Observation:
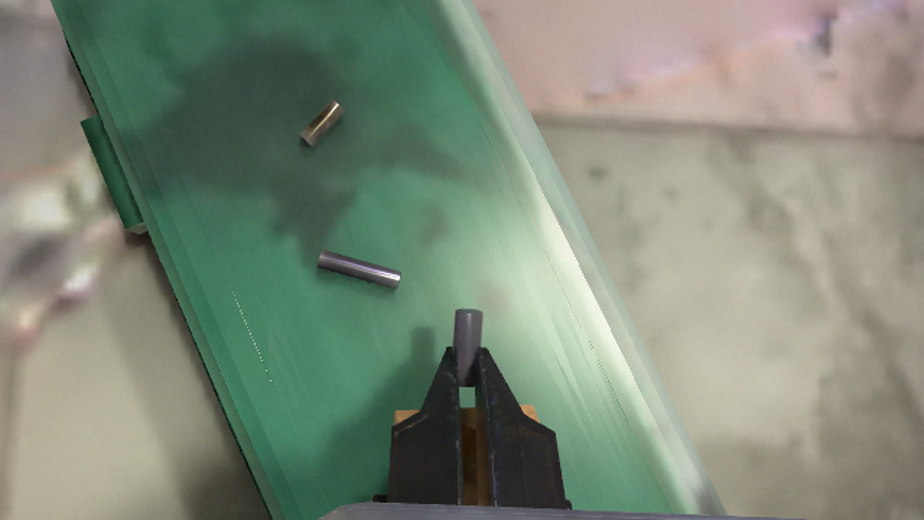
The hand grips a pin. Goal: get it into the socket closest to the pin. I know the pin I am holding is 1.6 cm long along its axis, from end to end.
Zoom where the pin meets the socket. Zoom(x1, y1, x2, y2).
zoom(320, 230, 550, 460)
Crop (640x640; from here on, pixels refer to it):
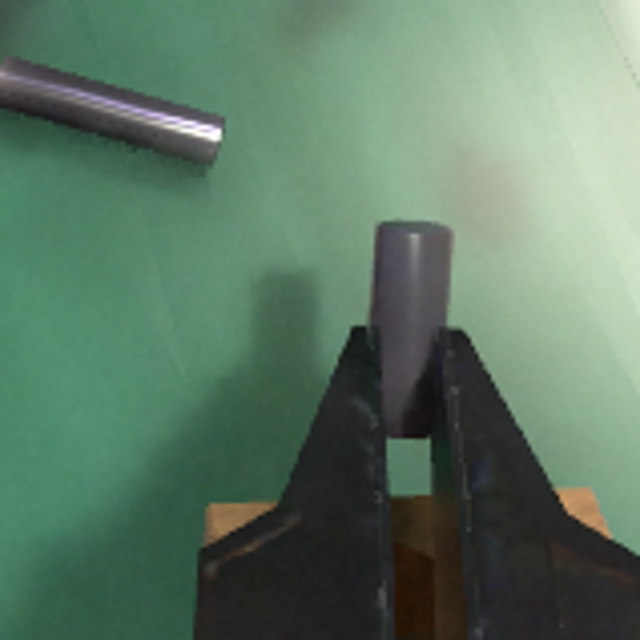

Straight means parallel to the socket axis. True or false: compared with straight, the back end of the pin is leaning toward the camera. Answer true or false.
false

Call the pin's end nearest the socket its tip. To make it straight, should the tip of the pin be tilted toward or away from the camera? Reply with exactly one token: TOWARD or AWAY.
AWAY

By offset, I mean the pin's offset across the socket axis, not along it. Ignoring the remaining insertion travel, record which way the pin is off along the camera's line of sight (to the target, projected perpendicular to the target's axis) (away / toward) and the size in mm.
Away, 8.2 mm

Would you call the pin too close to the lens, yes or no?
No

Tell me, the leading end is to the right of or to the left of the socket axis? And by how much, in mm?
0.2 mm right

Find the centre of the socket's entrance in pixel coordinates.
[383, 588]

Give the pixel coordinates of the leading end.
[400, 430]

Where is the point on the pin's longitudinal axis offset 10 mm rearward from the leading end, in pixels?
[409, 298]

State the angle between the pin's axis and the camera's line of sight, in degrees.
73

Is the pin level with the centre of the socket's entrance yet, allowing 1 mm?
No

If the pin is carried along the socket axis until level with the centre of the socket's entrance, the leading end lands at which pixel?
[391, 521]

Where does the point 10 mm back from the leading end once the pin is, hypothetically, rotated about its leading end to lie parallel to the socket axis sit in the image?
[412, 315]
